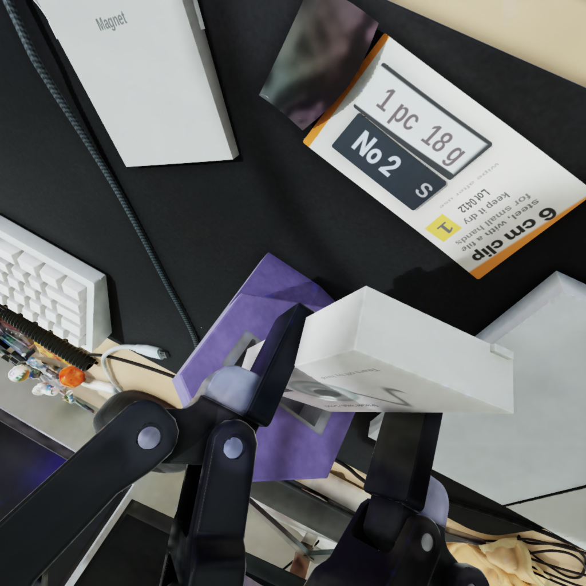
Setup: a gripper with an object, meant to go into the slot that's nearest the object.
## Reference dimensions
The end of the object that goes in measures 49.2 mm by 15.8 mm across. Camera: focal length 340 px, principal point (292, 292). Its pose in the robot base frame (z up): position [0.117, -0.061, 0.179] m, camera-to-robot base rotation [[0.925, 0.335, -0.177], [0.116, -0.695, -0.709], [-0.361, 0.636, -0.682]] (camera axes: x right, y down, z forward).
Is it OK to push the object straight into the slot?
No. Twist the object 17° clockwise, as seen from its rear end. Then push it straight in.
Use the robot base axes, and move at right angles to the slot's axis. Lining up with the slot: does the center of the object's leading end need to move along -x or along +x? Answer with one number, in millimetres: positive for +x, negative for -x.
+0.2
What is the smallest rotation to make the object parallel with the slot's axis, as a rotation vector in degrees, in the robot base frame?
[-1, 1, 0]
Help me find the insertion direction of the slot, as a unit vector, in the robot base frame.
[-0.44, -0.87, -0.24]
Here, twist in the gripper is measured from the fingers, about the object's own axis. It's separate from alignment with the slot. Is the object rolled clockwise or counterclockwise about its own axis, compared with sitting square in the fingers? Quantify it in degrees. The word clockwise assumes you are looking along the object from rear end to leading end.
11° counterclockwise
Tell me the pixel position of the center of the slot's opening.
(283, 382)
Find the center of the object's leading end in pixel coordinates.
(289, 380)
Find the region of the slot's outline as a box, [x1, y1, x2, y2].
[232, 338, 329, 426]
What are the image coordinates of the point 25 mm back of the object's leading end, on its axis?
(314, 376)
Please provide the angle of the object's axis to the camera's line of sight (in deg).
24
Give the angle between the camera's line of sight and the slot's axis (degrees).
24
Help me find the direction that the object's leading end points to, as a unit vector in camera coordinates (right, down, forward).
[-0.41, 0.30, 0.86]
